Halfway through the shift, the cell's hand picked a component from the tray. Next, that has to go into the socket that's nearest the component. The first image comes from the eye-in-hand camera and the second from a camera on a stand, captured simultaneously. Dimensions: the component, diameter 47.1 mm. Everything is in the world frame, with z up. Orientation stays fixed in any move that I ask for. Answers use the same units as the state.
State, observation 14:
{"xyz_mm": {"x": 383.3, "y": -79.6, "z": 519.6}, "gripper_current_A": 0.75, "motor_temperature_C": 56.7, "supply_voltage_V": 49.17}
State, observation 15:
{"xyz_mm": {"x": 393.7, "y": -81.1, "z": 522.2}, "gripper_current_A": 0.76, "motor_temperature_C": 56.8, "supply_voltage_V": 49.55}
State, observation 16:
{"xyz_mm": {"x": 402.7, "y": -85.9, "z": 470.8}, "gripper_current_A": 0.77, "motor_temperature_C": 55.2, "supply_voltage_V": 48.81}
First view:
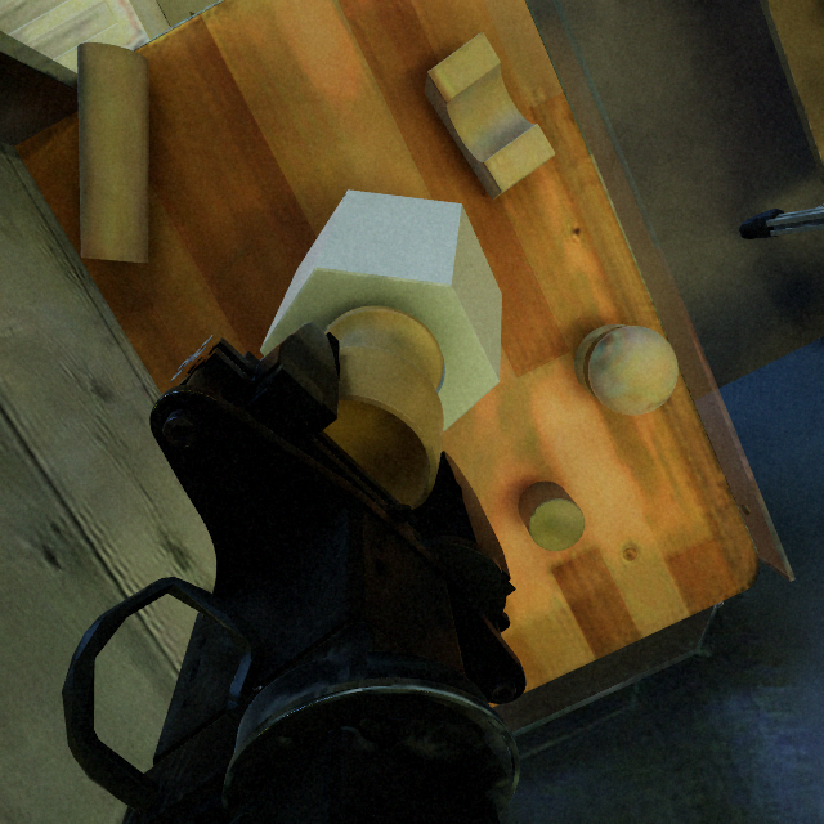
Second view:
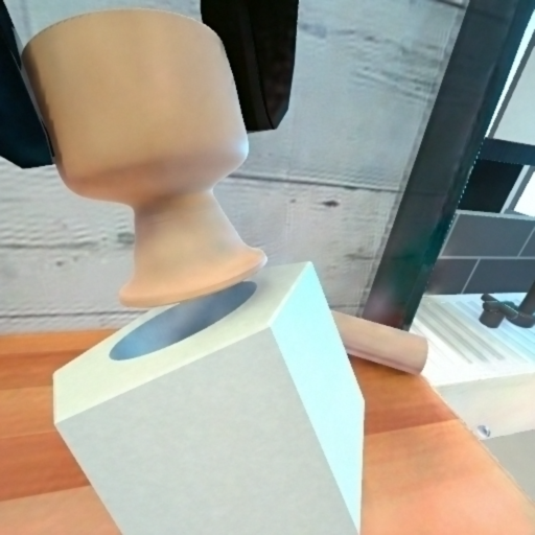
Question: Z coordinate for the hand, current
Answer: 470.8 mm
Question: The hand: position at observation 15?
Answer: {"x": 393.7, "y": -81.1, "z": 522.2}
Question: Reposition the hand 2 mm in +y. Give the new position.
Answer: {"x": 402.7, "y": -83.9, "z": 470.8}
